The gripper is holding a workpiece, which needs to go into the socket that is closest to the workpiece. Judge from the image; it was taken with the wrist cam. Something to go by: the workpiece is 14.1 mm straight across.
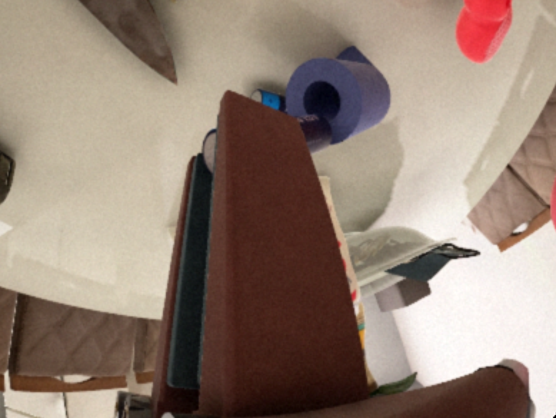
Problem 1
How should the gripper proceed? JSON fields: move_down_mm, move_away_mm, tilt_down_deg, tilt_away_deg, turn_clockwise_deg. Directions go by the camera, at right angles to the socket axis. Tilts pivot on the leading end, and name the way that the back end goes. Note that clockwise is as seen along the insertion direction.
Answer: {"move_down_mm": -10.9, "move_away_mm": -1.8, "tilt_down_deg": 3, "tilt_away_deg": -1, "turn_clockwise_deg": 0}
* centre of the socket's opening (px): (321, 101)
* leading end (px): (316, 132)
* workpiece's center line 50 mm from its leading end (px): (214, 156)
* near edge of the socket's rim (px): (339, 96)
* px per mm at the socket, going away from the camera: 2.2
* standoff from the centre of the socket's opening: 7 mm
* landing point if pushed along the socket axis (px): (324, 130)
